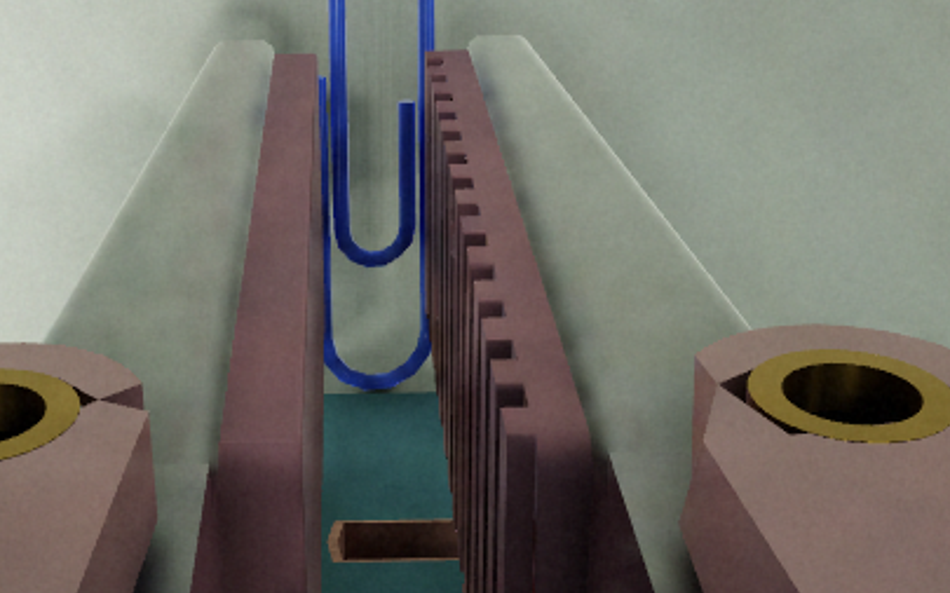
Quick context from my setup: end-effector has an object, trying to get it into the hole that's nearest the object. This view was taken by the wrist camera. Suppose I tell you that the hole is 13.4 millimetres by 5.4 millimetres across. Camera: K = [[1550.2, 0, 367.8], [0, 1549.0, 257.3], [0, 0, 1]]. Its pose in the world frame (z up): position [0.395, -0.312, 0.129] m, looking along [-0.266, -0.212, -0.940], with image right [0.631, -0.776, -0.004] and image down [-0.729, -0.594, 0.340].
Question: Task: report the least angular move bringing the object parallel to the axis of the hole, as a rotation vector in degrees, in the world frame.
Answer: [2, -3, 0]
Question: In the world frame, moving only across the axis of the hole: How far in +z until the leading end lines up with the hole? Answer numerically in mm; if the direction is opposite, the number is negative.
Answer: 3
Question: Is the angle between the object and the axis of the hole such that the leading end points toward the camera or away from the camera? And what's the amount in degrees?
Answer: Toward, 3°
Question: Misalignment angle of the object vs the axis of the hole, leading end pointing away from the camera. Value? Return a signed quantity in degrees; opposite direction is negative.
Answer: -3
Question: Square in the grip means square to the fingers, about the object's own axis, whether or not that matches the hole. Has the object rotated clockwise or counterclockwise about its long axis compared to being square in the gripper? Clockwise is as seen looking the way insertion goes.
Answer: Counterclockwise
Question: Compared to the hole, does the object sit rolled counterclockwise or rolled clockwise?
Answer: Counterclockwise
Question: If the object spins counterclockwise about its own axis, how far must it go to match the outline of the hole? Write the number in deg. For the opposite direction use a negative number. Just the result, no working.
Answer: -12
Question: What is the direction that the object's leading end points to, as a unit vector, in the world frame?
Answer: [-0.76, -0.64, 0.06]
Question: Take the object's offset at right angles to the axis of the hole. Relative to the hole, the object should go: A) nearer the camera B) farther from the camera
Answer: A
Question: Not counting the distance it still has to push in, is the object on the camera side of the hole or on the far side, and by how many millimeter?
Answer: On the far side, 3 mm.
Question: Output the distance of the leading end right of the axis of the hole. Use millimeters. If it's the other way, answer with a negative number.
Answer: -3
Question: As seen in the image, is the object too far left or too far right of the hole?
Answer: Too far left
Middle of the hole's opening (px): (426, 539)
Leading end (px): (378, 389)
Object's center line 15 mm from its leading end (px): (374, 193)
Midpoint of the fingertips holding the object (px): (374, 190)
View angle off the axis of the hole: 60°
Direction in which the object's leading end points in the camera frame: [0.02, 0.96, 0.28]
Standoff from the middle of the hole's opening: 11 mm
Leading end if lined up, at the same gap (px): (425, 403)
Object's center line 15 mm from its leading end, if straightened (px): (374, 196)
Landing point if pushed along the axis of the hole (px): (380, 523)
